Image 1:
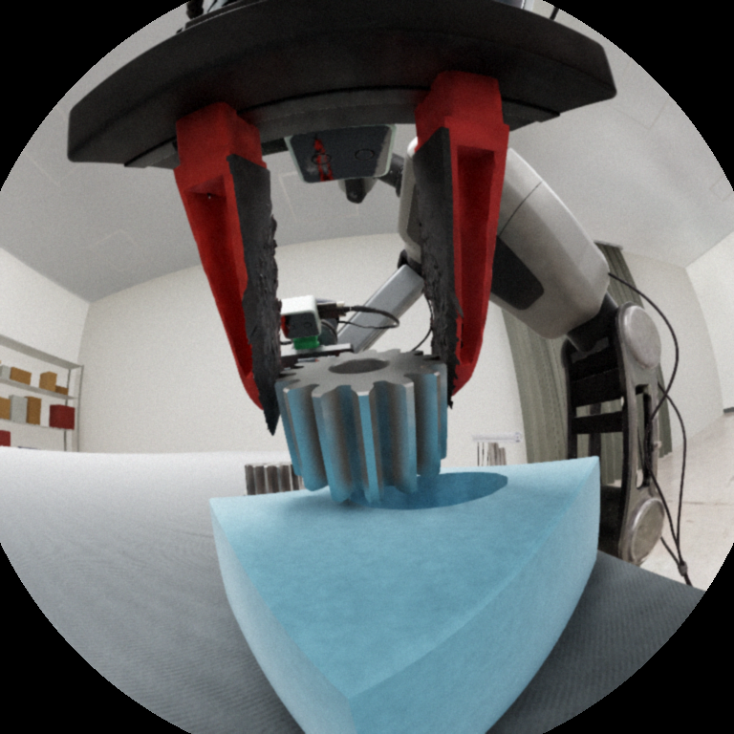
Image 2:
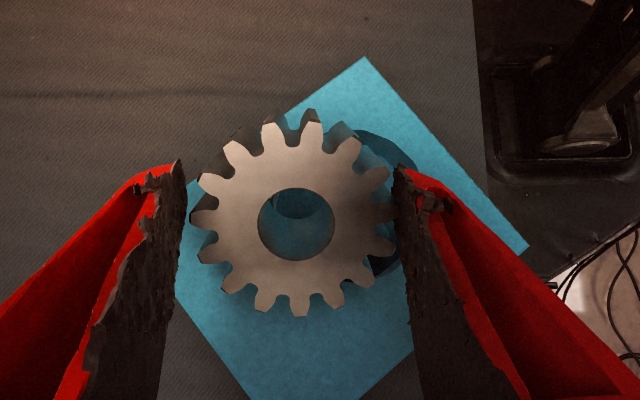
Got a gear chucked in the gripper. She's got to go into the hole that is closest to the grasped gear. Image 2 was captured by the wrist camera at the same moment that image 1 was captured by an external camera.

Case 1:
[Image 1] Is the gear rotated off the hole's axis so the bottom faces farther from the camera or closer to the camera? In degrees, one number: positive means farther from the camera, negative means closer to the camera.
27.6
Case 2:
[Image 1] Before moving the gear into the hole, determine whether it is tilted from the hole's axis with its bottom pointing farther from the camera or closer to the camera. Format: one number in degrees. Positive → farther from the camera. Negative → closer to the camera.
27.6
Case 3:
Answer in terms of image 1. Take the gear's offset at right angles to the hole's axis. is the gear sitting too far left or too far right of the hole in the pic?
too far left
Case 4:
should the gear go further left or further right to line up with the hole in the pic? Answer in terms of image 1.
further right
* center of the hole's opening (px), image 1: (428, 487)
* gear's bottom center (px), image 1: (369, 454)
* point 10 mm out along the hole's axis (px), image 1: (425, 452)
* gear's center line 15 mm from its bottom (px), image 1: (363, 405)
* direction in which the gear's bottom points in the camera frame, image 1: [0.10, 0.97, 0.24]
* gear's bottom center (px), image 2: (296, 191)
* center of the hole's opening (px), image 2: (351, 203)
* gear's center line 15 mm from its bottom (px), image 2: (296, 209)
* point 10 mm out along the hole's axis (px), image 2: (356, 196)
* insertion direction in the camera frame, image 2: [-0.06, 0.19, 0.98]
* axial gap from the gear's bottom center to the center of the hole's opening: 1.10 cm
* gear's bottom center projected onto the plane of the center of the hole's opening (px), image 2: (296, 199)
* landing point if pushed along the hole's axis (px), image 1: (372, 492)
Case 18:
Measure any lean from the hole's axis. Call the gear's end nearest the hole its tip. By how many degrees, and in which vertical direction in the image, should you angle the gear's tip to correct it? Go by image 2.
27.6° down
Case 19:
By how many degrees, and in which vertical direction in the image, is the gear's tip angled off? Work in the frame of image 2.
27.6° up
